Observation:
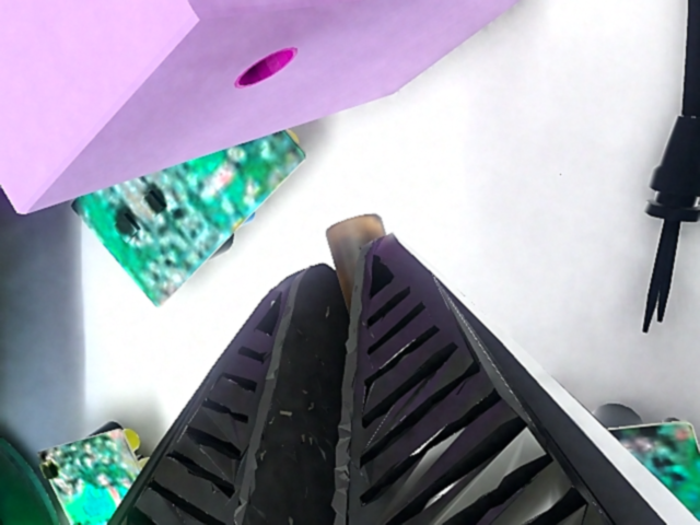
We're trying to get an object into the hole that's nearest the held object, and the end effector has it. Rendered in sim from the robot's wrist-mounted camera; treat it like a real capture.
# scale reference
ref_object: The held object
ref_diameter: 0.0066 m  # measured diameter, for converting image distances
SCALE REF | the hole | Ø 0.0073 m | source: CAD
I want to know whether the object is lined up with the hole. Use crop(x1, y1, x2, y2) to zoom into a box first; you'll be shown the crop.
crop(160, 0, 460, 300)
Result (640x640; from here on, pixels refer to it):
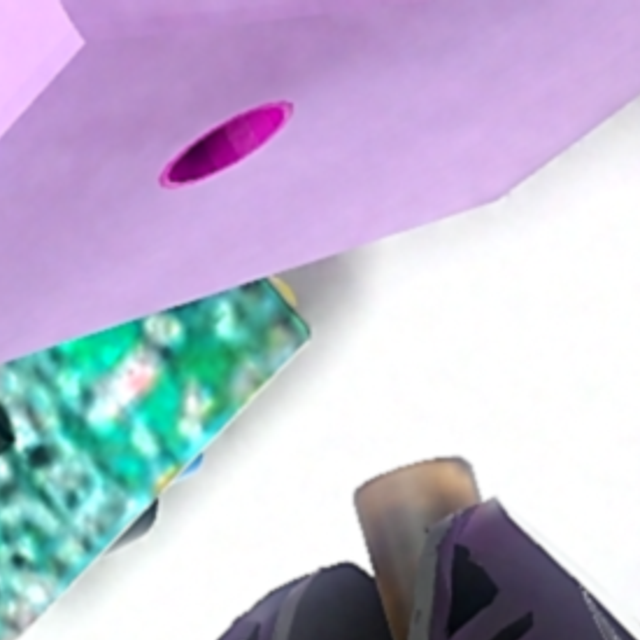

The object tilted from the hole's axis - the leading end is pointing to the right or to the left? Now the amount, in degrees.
right, 13°

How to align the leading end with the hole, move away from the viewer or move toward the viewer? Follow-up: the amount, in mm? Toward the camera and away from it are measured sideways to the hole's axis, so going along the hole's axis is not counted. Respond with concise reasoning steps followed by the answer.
Leading end at [410, 477], hole at [226, 145]
Gap along the axis ≈ 20.6 mm
Pushed straight in, it lands at [215, 139]
Its miss has a component of 11.5 px toward the viewer
Scale that way ≈ 5.04 px/mm
Offset = 11.5 / 5.04 = 2.3 mm
So: away, 2.3 mm

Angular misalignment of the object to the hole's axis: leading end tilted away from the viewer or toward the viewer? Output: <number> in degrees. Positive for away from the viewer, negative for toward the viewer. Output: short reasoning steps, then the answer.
If it were straight, the object would be seen about 89° from end-on
It's seen about 78° from end-on
Its back end leans 89 - 78 = 11° toward the viewer, so its leading end points away from the viewer
So: 11

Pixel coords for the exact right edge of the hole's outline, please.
[285, 111]

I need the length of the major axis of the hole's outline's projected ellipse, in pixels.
134 px

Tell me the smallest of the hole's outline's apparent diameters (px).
36 px

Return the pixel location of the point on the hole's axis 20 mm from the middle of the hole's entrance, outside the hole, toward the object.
[410, 464]

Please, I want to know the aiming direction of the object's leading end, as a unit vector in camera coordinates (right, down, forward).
[-0.28, -0.95, 0.16]
